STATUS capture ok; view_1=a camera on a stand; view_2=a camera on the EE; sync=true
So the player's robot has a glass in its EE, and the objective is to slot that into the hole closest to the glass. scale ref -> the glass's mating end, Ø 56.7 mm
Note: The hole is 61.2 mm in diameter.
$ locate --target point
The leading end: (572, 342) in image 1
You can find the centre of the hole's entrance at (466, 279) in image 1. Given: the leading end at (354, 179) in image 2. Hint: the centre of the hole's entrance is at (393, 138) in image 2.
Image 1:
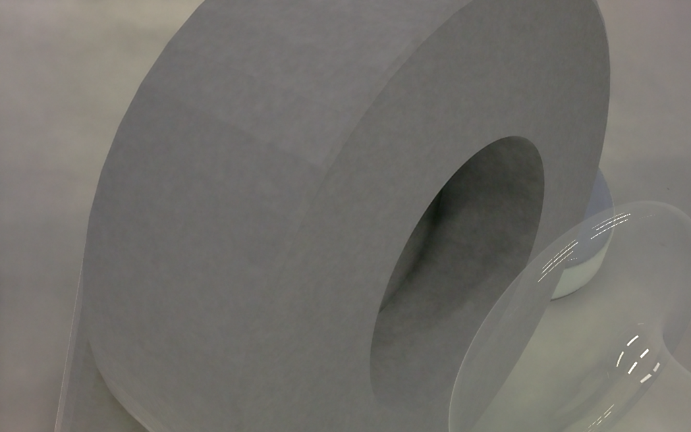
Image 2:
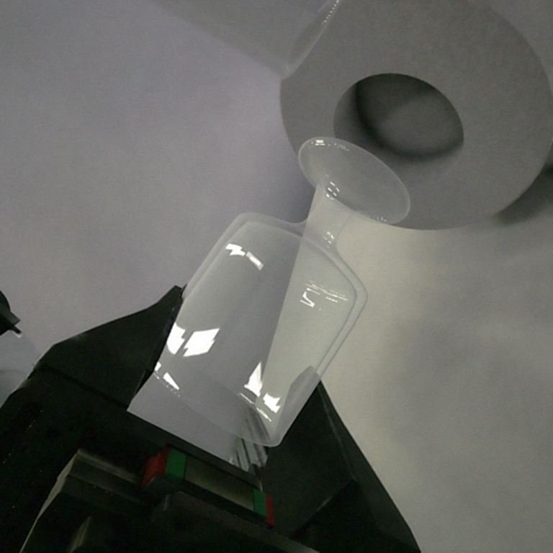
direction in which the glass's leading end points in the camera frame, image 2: [0.55, -0.82, 0.12]
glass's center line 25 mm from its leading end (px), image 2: (325, 223)
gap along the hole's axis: 26.2 mm
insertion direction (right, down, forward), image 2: [0.50, -0.77, 0.40]
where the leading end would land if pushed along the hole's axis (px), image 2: (377, 143)
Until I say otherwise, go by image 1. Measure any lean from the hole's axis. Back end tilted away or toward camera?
toward
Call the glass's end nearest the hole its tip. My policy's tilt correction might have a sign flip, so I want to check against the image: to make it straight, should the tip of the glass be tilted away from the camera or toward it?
The tip should be tilted toward the camera.
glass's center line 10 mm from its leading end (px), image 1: (618, 378)
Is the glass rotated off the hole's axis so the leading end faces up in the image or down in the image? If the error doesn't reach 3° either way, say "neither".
up
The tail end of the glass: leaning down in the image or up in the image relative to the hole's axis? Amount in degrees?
10° down
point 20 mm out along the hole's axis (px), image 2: (376, 166)
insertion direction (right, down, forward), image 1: [-0.75, -0.38, 0.54]
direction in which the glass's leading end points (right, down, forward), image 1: [-0.53, -0.46, 0.72]
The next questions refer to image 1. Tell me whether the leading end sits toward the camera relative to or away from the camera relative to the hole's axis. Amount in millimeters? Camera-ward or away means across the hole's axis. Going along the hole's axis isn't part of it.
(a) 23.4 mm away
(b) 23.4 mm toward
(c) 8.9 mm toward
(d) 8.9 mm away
c
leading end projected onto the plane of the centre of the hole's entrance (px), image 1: (447, 277)
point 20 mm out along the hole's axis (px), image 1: (555, 324)
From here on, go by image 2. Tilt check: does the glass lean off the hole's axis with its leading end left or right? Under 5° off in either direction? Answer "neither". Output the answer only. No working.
neither
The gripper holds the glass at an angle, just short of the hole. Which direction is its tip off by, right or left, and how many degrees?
Right, 2 degrees
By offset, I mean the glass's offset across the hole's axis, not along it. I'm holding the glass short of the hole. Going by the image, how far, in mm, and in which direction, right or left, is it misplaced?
5.2 mm, left
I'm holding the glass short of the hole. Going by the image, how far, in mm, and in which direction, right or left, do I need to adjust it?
5.2 mm, right
